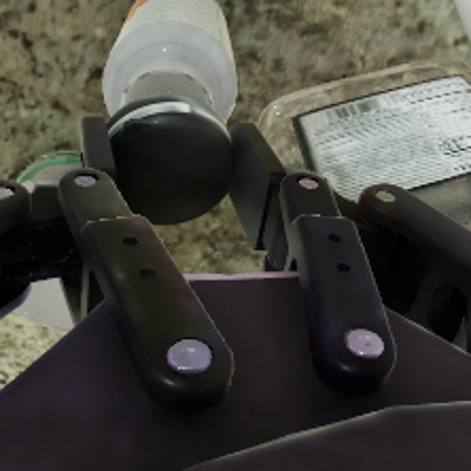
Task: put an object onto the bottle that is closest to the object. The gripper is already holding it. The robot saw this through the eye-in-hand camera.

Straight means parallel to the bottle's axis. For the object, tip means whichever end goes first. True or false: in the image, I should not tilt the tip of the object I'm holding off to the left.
True
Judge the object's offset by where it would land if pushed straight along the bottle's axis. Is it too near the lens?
No
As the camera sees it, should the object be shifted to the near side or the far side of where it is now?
the near side
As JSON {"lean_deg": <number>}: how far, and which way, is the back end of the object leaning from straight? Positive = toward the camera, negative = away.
{"lean_deg": -9}
